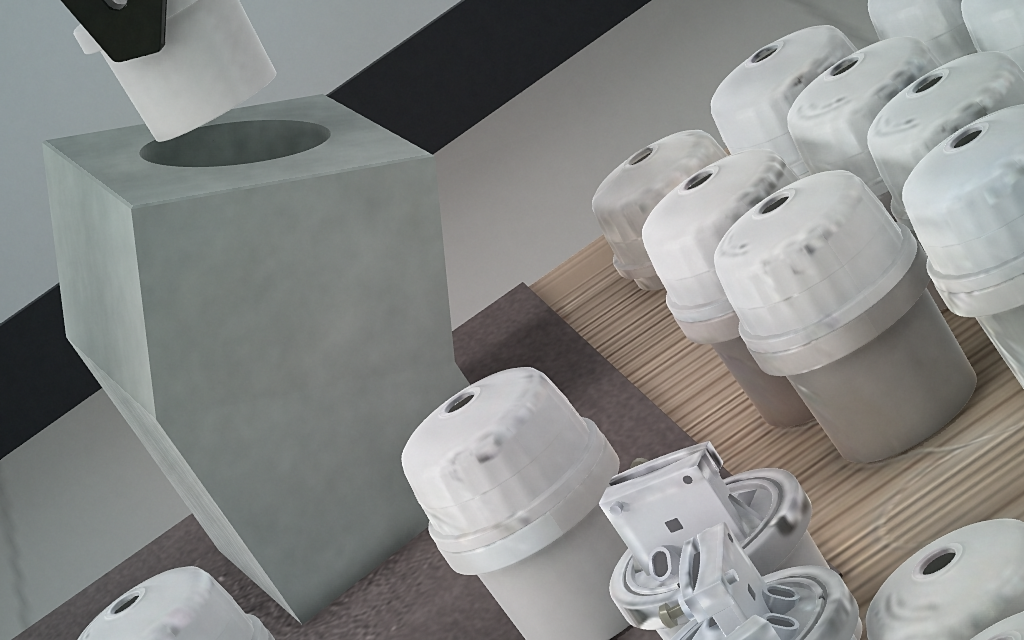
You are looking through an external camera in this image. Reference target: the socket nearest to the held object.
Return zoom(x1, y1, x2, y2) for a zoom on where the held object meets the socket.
zoom(0, 0, 410, 410)
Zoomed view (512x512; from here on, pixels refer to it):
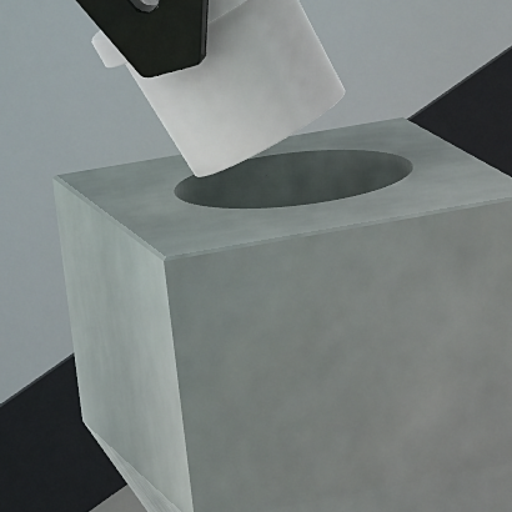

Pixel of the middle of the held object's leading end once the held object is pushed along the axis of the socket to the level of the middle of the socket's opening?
(275, 180)

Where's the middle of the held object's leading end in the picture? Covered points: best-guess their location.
(270, 133)

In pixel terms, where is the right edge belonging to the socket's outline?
(413, 165)

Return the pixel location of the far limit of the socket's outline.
(290, 152)

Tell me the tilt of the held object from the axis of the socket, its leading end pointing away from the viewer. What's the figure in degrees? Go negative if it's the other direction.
-4

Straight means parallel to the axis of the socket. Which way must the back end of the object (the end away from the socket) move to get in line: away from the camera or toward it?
Toward it

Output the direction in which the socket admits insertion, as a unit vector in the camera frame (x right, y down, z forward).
[0.09, 0.96, 0.27]

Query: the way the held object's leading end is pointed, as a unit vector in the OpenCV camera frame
[0.48, 0.85, 0.22]

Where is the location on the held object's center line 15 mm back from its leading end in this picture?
(238, 76)

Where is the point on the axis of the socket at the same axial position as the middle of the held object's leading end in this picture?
(288, 132)

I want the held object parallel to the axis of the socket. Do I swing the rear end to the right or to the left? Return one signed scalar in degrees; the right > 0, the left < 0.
23

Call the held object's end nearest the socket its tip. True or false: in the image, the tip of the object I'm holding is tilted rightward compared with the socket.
True

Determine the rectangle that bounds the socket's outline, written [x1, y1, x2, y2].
[173, 149, 413, 208]

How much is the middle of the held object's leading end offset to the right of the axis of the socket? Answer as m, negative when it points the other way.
-0.0041

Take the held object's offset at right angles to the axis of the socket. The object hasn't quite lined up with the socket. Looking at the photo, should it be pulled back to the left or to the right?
It should be pulled back to the right.
